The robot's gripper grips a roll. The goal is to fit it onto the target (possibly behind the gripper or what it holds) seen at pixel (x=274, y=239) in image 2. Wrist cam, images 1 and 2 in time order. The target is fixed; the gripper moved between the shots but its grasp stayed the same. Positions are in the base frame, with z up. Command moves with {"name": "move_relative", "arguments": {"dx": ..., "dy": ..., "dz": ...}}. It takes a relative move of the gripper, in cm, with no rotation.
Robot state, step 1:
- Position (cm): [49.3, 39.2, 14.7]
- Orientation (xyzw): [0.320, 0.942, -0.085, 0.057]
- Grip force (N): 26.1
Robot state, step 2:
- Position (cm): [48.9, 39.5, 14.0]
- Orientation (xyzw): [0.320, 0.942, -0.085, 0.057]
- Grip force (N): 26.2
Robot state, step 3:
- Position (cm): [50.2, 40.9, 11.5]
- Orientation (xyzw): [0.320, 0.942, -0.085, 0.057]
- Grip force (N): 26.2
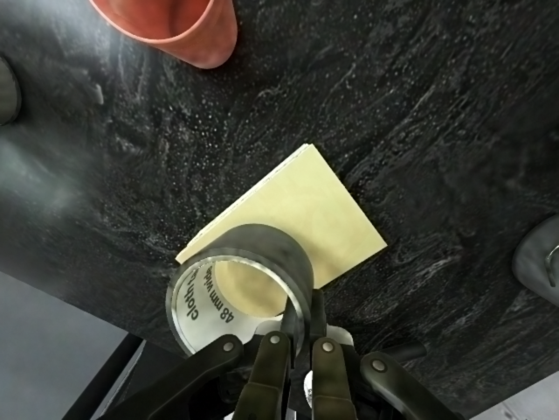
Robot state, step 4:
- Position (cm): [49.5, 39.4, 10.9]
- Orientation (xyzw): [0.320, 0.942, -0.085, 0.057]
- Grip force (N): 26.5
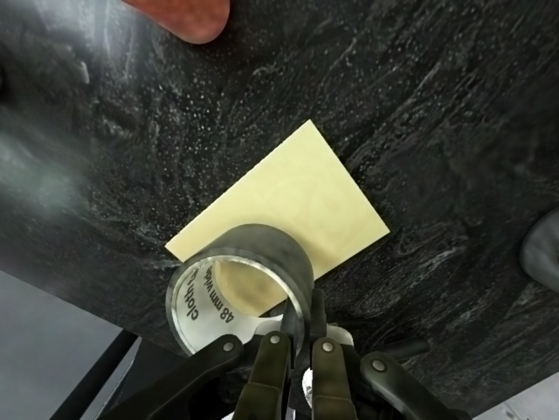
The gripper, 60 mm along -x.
{"name": "move_relative", "arguments": {"dx": -6.0, "dy": 0.0, "dz": 0.0}}

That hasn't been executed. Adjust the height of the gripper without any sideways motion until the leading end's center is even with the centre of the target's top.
{"name": "move_relative", "arguments": {"dx": 0.0, "dy": 0.0, "dz": -1.7}}

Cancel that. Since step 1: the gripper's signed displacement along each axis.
[0.2, 0.2, -3.8]
